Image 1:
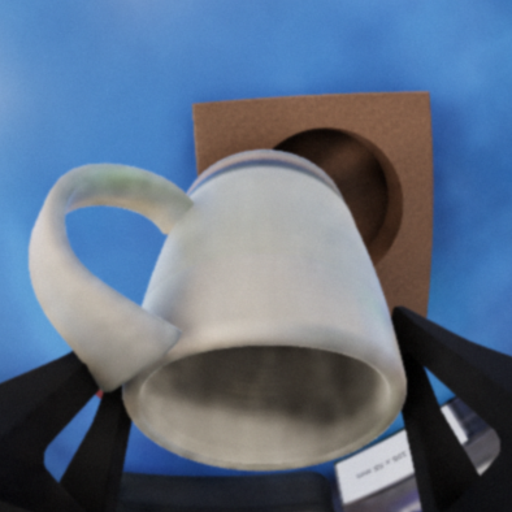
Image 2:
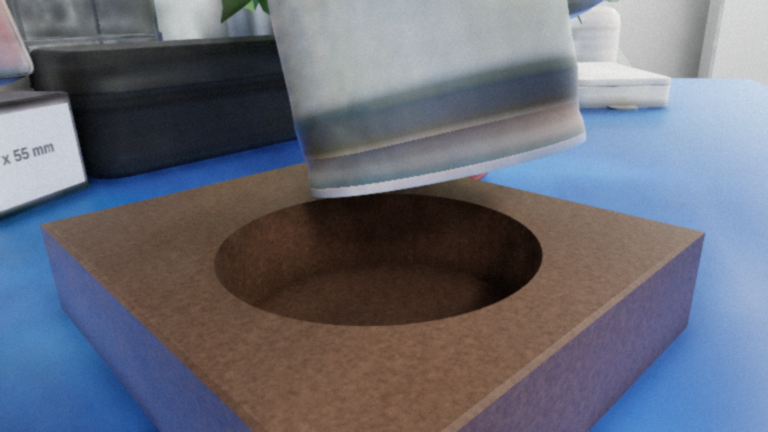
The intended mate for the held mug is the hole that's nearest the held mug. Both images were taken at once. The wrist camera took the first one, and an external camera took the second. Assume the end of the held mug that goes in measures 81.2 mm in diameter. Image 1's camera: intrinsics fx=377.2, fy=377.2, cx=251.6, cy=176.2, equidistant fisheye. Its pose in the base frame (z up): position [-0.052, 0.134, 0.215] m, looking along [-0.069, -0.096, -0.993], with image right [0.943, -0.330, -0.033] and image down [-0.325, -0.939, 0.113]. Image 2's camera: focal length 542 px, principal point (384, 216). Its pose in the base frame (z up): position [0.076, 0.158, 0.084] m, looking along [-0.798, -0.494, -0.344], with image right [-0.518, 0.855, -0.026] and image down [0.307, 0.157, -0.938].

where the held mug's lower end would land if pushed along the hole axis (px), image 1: (263, 224)
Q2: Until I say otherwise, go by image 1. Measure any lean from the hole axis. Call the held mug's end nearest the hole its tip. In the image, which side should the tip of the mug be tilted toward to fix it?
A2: Right
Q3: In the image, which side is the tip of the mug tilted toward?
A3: Left
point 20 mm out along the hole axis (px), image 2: (375, 167)
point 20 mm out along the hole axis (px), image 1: (334, 218)
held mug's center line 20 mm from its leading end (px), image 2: (430, 97)
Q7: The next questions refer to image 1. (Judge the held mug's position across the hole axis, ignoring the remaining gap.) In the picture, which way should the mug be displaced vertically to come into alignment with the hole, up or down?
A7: Up
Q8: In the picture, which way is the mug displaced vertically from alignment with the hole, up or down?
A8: Down
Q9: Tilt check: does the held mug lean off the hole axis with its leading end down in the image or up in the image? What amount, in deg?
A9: up, 15 deg
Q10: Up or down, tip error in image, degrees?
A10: Up 15°
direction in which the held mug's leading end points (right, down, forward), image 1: [0.01, -0.36, 0.93]
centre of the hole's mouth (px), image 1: (326, 209)
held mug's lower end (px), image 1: (263, 231)
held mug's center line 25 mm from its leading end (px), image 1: (264, 261)
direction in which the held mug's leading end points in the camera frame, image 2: [0.21, 0.96, 0.16]
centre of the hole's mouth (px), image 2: (378, 241)
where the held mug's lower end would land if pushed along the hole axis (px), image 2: (443, 206)
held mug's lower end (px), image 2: (443, 164)
